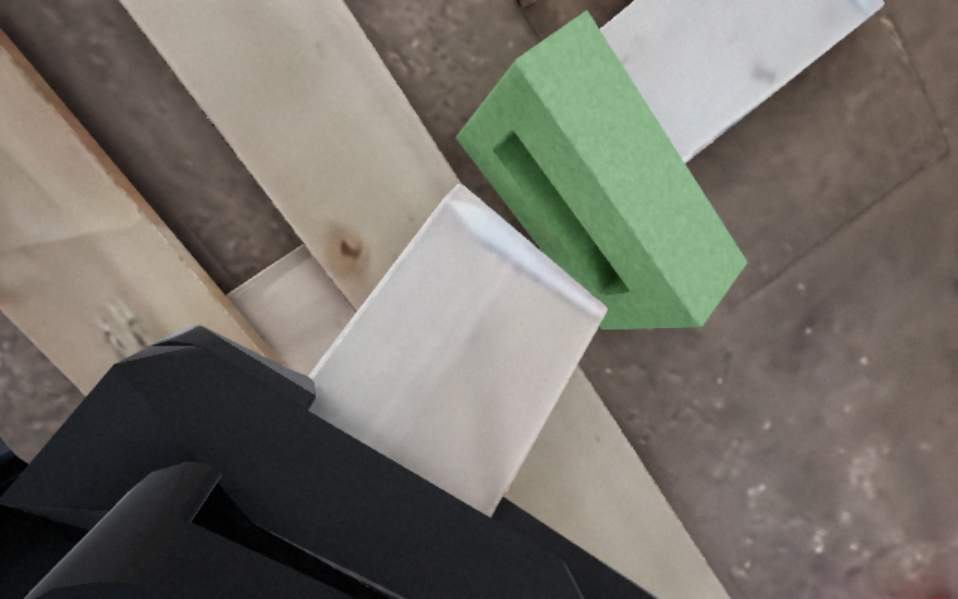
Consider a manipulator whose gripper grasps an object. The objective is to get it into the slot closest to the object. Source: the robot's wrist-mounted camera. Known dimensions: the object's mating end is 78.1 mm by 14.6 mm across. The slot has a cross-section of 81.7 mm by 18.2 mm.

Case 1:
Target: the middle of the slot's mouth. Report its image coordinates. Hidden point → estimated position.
(561, 220)

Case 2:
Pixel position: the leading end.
(531, 251)

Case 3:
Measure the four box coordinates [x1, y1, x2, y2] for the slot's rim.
[491, 128, 630, 296]

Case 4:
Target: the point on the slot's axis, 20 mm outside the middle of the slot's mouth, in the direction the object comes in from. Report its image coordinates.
(531, 249)

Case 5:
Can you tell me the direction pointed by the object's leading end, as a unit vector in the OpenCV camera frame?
[0.53, -0.80, 0.29]

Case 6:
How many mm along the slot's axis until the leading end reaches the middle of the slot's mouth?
21.9 mm

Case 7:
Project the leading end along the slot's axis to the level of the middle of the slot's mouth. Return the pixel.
(564, 219)

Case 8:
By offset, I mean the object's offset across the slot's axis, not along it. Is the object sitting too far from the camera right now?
No

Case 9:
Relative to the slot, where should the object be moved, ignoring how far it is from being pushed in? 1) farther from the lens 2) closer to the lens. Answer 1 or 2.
1

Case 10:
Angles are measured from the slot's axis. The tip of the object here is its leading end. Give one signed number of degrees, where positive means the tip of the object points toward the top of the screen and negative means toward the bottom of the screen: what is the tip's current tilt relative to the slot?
12

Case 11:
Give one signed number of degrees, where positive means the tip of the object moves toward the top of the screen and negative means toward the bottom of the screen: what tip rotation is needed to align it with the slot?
-12

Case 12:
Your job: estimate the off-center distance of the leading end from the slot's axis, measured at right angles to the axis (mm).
2.2

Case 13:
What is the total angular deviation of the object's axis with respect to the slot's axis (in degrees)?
13
